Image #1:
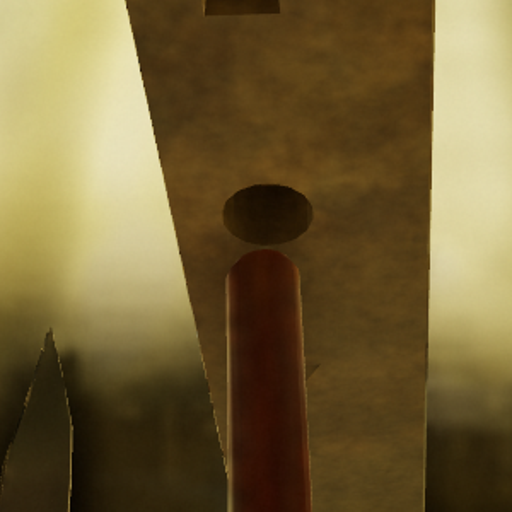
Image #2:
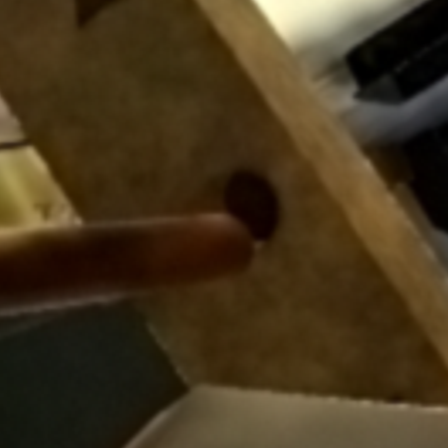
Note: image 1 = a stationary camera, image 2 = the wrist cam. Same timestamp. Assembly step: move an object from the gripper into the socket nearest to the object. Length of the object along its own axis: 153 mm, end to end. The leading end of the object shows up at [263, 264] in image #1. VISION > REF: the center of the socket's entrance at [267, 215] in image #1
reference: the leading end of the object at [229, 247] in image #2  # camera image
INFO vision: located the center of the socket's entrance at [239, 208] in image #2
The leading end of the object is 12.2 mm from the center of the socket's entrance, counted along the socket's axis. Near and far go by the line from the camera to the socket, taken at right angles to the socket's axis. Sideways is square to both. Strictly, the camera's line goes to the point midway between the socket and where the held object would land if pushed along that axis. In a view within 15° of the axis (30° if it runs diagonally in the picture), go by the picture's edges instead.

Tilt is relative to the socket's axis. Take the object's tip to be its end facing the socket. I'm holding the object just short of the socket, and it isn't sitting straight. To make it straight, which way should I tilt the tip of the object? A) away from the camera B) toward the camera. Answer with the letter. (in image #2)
A
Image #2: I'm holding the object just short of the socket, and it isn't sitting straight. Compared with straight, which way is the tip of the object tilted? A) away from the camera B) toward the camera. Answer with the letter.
B
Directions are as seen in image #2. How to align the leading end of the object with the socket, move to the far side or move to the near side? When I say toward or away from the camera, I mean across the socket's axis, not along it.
Far side
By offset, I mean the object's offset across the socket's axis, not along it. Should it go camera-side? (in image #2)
No.
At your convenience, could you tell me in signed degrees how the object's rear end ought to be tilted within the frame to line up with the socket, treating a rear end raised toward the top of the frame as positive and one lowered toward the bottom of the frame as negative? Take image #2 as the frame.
-6°
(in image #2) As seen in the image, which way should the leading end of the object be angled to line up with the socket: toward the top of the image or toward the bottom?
top
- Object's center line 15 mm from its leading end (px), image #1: [266, 375]
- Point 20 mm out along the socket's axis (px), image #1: [264, 339]
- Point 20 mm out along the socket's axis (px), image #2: [190, 226]
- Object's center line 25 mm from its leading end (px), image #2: [143, 259]
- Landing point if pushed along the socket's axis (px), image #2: [257, 236]
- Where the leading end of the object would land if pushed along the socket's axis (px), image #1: [265, 191]
